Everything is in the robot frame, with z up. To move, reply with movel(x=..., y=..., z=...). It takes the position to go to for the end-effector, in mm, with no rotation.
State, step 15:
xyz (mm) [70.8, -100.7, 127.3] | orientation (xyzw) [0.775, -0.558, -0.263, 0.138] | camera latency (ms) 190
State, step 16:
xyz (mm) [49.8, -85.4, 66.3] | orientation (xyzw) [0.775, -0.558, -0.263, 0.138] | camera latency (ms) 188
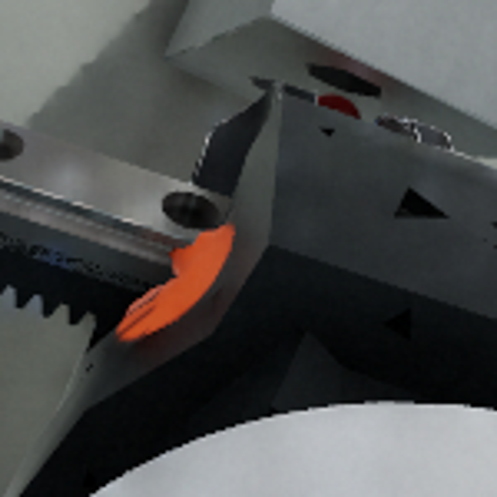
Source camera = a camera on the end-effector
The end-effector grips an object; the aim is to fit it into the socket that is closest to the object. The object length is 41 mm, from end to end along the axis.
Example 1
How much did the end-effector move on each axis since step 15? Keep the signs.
[-21.0, 15.3, -61.0]

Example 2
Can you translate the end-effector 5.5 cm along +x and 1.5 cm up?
movel(x=104.8, y=-85.4, z=81.3)
